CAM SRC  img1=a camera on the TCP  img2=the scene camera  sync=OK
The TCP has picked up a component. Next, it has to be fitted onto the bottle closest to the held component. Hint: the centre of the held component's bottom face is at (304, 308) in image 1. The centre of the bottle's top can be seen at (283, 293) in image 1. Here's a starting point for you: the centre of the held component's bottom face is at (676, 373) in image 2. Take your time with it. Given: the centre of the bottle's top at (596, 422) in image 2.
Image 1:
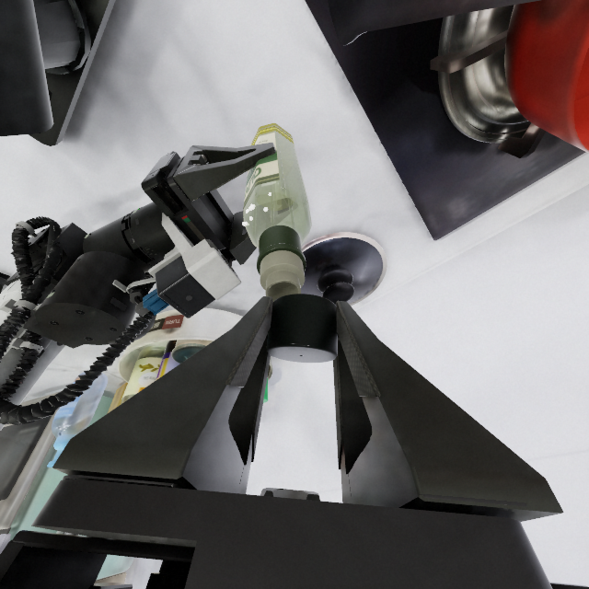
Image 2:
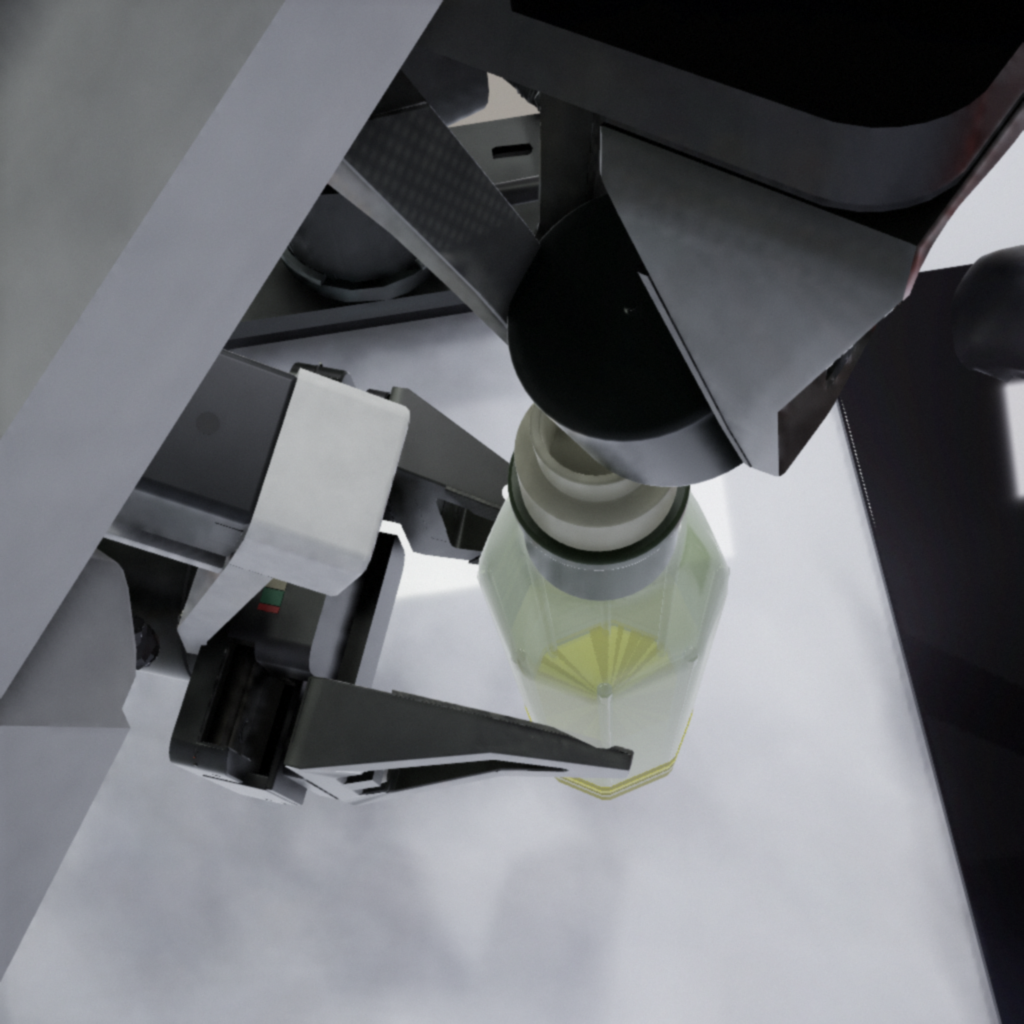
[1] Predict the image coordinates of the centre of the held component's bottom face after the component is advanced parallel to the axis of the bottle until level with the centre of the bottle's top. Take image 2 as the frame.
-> (670, 423)

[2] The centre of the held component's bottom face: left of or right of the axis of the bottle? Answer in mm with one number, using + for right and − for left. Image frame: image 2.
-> 10.3

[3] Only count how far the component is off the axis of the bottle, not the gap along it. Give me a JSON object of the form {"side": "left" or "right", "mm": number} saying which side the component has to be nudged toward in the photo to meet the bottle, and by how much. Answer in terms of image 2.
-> {"side": "left", "mm": 10.3}

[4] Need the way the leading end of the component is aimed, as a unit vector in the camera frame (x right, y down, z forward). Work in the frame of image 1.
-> [0.08, -0.89, 0.46]

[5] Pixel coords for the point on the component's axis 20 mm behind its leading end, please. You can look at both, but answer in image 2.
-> (636, 314)

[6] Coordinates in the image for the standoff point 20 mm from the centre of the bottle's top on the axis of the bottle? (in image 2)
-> (595, 354)

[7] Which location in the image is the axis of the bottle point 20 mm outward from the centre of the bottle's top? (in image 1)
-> (286, 324)

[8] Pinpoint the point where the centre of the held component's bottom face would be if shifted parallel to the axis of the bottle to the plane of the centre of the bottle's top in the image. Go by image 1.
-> (300, 284)

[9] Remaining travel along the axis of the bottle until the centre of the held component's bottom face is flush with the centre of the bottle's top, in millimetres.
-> 15.4 mm

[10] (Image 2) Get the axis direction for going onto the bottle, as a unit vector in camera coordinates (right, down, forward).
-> [0.07, 0.35, 0.93]

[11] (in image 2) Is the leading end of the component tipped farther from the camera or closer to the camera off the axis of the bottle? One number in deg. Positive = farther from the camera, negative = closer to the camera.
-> 8

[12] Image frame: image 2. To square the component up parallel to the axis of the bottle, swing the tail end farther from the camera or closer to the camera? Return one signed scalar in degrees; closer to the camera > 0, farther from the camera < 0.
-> -8

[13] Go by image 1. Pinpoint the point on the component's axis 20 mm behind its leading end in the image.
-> (301, 351)

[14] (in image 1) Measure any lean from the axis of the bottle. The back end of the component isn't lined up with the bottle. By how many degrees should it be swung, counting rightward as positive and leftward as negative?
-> +11°

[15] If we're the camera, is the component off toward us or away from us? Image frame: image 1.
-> toward us

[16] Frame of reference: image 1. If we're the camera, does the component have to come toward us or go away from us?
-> away from us
